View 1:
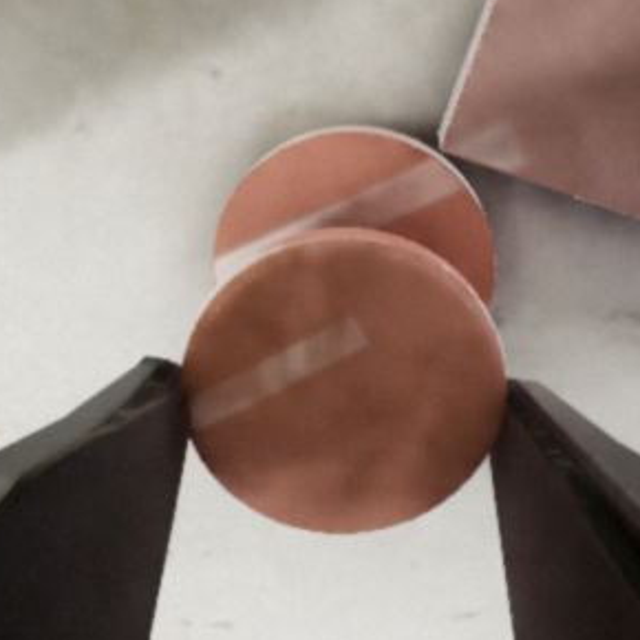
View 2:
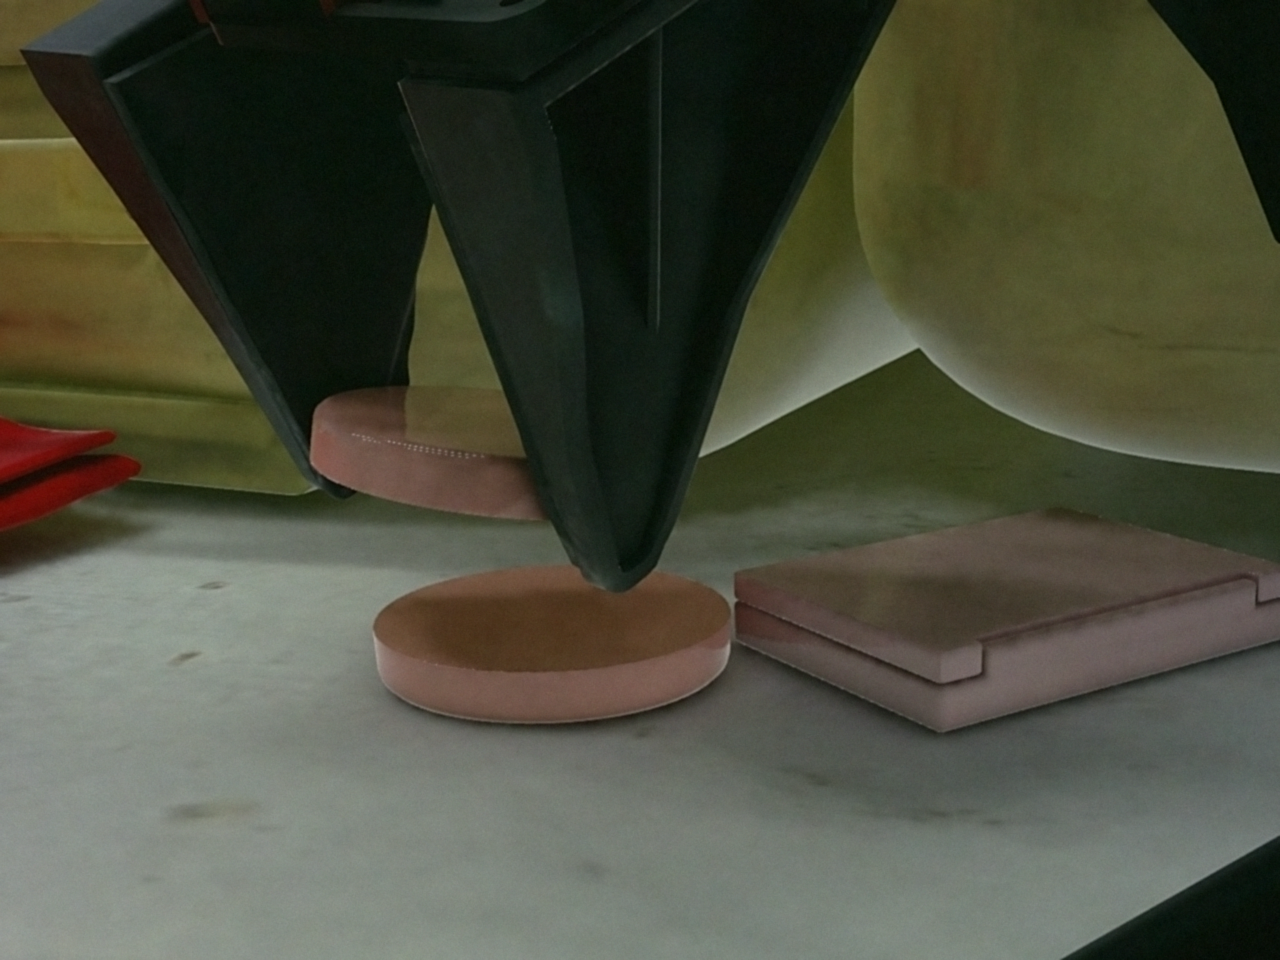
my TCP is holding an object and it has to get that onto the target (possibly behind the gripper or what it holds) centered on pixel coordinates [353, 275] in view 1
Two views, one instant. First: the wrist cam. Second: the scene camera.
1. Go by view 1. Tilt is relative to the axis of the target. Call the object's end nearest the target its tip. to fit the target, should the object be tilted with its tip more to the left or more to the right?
right

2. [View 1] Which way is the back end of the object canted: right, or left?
It's canted right.

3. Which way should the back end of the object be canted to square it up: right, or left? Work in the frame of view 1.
It should be canted left.

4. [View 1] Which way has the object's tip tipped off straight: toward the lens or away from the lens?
Away from the lens, by 7°.

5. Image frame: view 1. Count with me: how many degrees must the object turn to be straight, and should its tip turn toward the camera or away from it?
7 degrees, toward the camera.

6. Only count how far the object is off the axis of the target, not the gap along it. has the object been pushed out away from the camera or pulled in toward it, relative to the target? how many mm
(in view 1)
pushed out away from the camera, 10.0 mm

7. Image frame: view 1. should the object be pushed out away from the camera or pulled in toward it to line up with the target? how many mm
pulled in toward the camera, 10.0 mm
